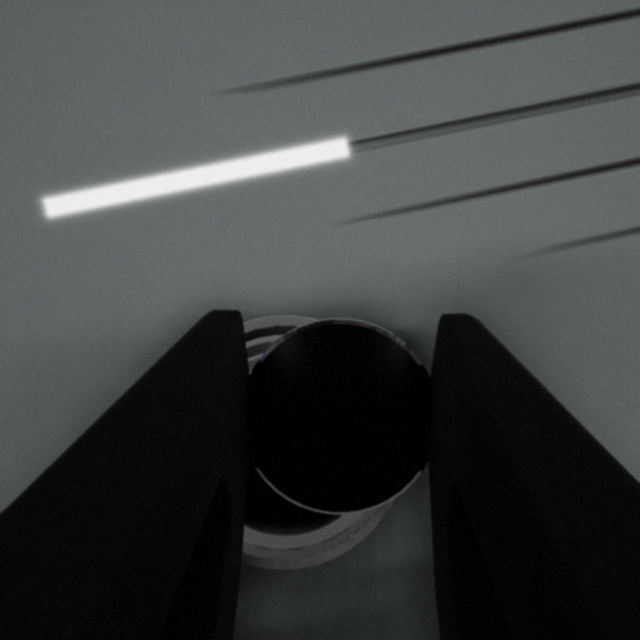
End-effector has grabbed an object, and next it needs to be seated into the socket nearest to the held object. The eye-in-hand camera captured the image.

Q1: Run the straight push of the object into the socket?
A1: No. Tilt the object's back end 6 deg right, pivoting on its leading end. Shift the object 5 mm left and 5 mm down in the image. Then slide it straight in.
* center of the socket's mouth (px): [286, 456]
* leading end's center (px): [339, 412]
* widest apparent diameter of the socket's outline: 208 px
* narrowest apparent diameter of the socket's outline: 200 px
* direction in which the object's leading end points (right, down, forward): [0.03, -0.08, 1.00]
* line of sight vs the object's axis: 13 deg
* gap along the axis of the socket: 2 mm
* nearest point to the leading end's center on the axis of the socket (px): [287, 463]
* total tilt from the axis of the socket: 6 deg
